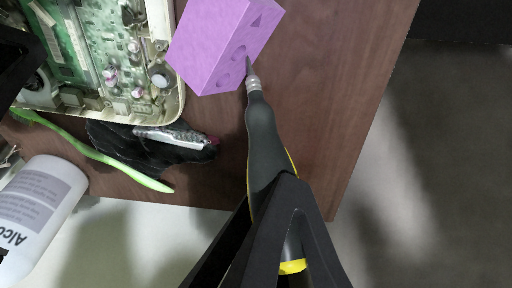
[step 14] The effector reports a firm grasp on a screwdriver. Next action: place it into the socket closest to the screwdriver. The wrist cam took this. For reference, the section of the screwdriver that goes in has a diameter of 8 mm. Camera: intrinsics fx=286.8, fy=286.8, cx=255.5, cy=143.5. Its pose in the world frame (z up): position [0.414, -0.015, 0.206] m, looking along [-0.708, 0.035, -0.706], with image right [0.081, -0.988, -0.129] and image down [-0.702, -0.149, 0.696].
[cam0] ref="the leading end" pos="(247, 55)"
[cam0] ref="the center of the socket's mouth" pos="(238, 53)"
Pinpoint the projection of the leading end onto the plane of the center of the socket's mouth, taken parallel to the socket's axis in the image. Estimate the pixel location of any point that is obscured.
(242, 50)
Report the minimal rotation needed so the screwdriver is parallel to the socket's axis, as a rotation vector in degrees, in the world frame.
[30, -4, 11]
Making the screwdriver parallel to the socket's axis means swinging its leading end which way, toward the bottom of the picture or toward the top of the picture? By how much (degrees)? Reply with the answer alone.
Down, 26°
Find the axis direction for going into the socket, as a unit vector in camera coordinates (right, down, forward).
[-0.66, -0.71, 0.23]
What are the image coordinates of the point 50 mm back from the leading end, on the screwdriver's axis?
(264, 138)
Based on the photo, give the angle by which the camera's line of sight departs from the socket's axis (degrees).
62°
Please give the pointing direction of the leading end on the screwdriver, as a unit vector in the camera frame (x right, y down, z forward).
[-0.17, -0.90, 0.39]
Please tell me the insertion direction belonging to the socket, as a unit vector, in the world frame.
[0.29, 0.77, -0.57]
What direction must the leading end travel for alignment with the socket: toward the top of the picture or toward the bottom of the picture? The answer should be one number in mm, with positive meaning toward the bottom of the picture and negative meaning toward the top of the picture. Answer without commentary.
2.5
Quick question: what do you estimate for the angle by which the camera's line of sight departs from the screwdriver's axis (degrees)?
50°
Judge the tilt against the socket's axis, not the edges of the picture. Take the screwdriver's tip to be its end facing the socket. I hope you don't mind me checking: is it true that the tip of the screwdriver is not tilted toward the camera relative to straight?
Yes
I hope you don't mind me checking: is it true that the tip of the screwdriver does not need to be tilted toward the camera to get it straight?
No
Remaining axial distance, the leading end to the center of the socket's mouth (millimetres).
4.6 mm
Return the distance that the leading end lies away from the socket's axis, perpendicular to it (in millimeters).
2.5 mm
